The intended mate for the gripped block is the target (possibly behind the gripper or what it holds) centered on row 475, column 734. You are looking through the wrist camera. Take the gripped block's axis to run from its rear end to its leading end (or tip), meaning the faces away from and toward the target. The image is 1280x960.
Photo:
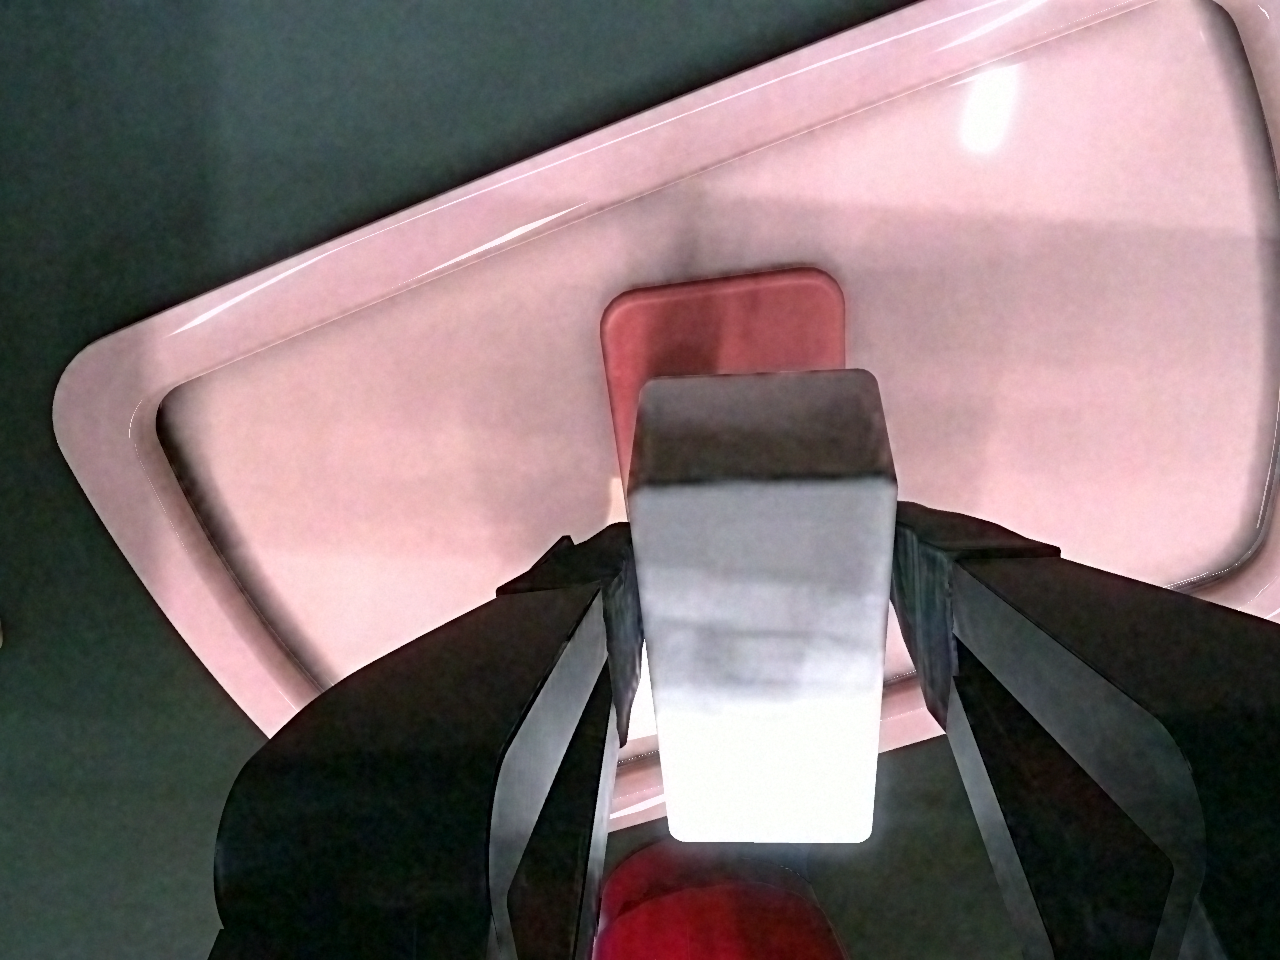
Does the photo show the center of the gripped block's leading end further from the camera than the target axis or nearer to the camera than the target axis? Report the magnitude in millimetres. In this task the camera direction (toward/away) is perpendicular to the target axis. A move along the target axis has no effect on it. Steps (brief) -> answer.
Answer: Leading end at (762, 564), target at (734, 475)
Gap along the axis ≈ 37.1 mm
Pushed straight on, it lands at (730, 440)
Its miss has a component of 34.4 px nearer to the camera
Scale that way ≈ 4.52 px/mm
Offset = 34.4 / 4.52 = 7.6 mm
So: nearer, 7.6 mm
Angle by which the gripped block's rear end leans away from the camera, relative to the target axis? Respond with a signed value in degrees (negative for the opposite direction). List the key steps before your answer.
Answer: If it were straight, the gripped block would be seen about 39° from end-on
It's seen about 43° from end-on
Its rear end leans 43 - 39 = 4° further from the camera, so its leading end points nearer to the camera
So: +4
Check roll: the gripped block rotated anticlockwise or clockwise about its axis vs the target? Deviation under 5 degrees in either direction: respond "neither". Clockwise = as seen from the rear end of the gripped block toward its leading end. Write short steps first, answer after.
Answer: Across its leading end, its midline runs from (664, 567) to (861, 562)
Matched to the target, that would run from (664, 568) to (861, 561)
So it's rolled about 1° clockwise
So: neither
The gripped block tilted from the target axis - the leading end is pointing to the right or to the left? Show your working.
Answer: Leading end at (762, 564)
20 mm back along its center line: (765, 663)
If it were straight, that would be at (784, 654)
The difference has a component of 20.6 px to the left
At about 7.27 px/mm, that's 20.6 / 7.27 = 2.8 mm
Its rear end leans asin(2.8 / 20) = 8° that way, so its leading end points to the right
So: right
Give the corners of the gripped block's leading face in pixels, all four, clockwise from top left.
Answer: (644, 372), (872, 362), (853, 714), (680, 715)
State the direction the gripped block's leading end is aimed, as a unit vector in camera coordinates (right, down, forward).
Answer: [0.07, -0.62, 0.78]
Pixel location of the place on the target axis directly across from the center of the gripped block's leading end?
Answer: (766, 602)
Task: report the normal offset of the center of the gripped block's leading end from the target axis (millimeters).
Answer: 7.7 mm
